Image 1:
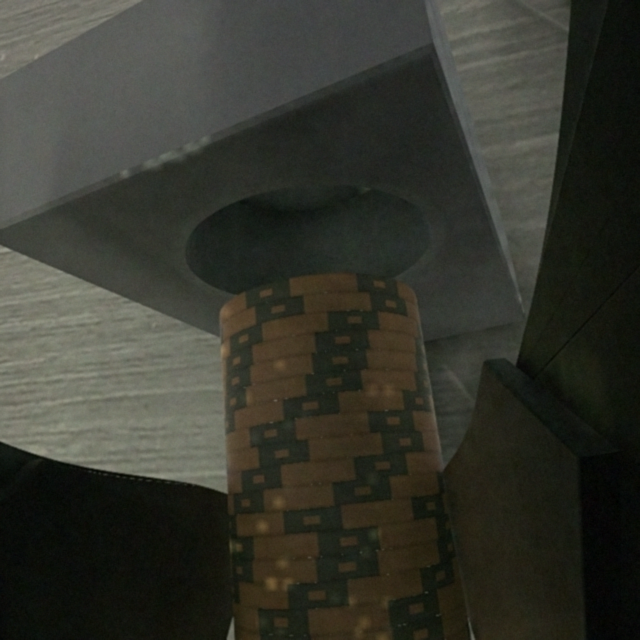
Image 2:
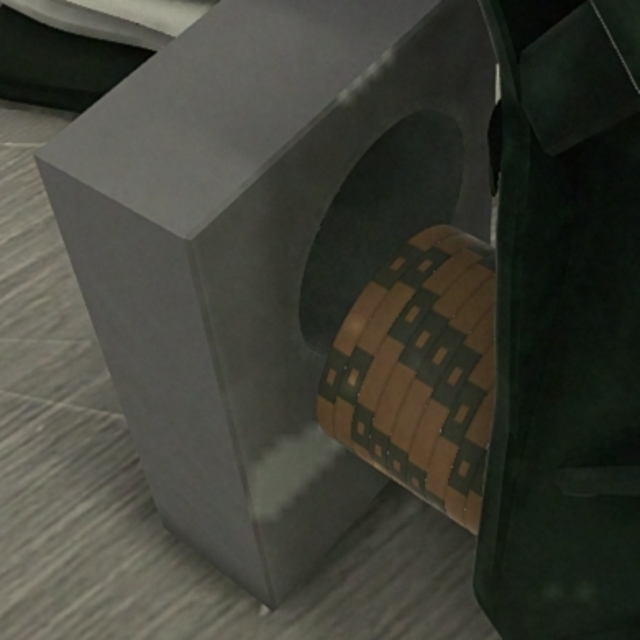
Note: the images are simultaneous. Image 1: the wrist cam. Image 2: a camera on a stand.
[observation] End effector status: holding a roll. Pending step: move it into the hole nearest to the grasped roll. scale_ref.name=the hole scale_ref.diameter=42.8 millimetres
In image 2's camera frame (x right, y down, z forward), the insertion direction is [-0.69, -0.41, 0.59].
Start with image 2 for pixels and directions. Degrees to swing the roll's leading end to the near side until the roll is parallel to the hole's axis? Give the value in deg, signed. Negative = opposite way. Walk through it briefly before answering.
Leading end at (392, 332)
10 mm back along its center line: (445, 364)
If it were straight, that would be at (446, 362)
The difference has a component of 0.5 px to the far side
At about 2.26 px/mm, that's 0.5 / 2.26 = 0.2 mm
Its tail end leans asin(0.2 / 10) = 1° that way, so its leading end points to the near side
=> -1
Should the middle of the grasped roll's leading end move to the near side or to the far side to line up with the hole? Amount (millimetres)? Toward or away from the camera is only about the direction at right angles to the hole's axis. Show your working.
Image 2: leading end at (392, 332), hole at (385, 237)
Image 1: leading end at (318, 310), hole at (309, 254)
Let g be the gap along the axis, d the offset away from image 2's camera, and s the offset downward in image 2
s ≈ 12.9 mm
In image 2 it looks 7.9 mm out along the axis: 0.91 g + 0.42 d - 0.02 s = 7.9
In image 1 it looks 0.6 mm across the axis (right is positive): 0.84 d - 0.54 s = 0.6
Solving: g = 4.8 mm, d = 9.0 mm
=> 9.0 mm to the near side
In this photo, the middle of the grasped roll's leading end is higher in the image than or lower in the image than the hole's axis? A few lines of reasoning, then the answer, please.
Leading end at (392, 332), hole at (385, 237)
Gap along the axis ≈ 4.7 mm
Pushed straight in, it lands at (368, 319)
Its miss has a component of 80.9 px toward the bottom of the picture
Scale that way ≈ 6.27 px/mm
Offset = 80.9 / 6.27 = 12.9 mm
=> Lower
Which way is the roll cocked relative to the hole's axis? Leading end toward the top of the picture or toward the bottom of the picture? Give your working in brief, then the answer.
Leading end at (392, 332)
10 mm back along its center line: (445, 364)
If it were straight, that would be at (446, 362)
The difference has a component of 2.2 px toward the bottom of the picture
At about 6.4 px/mm, that's 2.2 / 6.4 = 0.3 mm
Its tail end leans asin(0.3 / 10) = 2° that way, so its leading end points toward the top of the picture
=> Up
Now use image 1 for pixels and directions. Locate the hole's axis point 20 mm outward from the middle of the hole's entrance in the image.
(320, 363)
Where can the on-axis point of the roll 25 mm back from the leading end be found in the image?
(330, 437)
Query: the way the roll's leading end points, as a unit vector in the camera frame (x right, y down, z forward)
[-0.10, -0.95, 0.30]
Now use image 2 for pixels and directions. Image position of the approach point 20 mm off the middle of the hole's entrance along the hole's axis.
(499, 293)
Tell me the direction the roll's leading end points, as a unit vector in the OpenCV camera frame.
[-0.69, -0.45, 0.57]
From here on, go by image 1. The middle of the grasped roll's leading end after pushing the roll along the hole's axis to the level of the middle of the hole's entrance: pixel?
(316, 289)
